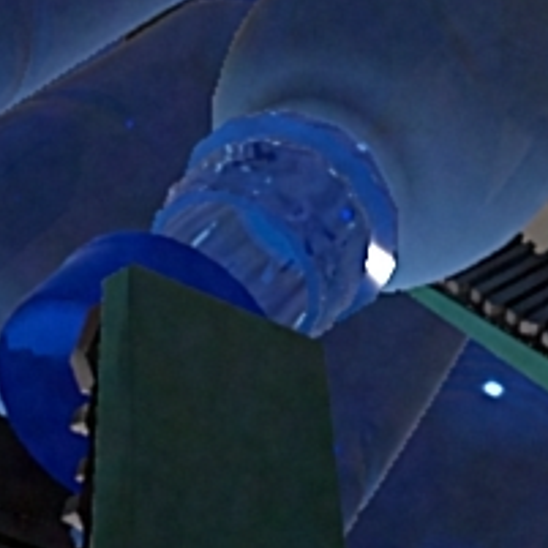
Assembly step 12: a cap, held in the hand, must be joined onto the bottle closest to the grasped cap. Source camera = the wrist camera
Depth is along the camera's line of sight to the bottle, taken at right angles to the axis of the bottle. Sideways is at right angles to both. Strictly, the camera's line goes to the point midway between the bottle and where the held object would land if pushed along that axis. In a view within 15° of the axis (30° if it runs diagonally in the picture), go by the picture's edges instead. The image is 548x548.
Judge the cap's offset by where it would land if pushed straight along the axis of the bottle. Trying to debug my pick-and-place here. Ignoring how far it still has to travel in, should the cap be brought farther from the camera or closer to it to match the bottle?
Farther
